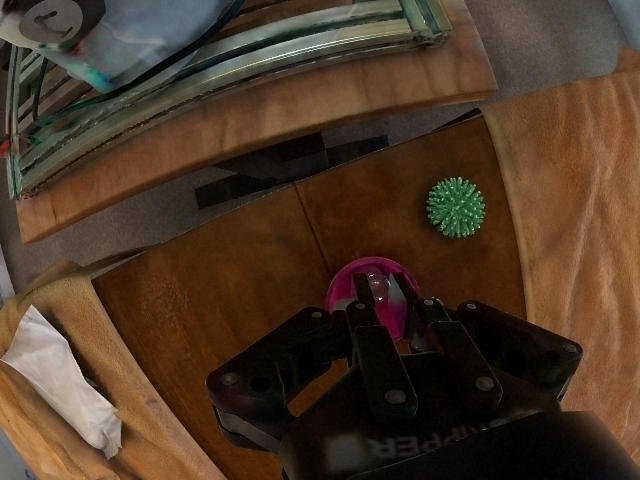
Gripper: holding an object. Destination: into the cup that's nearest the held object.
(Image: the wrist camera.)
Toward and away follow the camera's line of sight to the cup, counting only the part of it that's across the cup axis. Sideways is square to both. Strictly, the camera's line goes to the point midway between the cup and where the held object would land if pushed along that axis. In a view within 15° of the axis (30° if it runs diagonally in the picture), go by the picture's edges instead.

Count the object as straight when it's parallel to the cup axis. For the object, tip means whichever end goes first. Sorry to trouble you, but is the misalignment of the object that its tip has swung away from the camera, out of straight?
No

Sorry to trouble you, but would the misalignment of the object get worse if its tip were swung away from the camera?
No

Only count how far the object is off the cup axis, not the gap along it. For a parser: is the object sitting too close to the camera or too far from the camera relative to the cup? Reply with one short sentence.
It is too close to the camera.

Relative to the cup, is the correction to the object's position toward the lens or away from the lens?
Away from the lens

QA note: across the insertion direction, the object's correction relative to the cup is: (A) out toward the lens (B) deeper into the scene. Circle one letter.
B
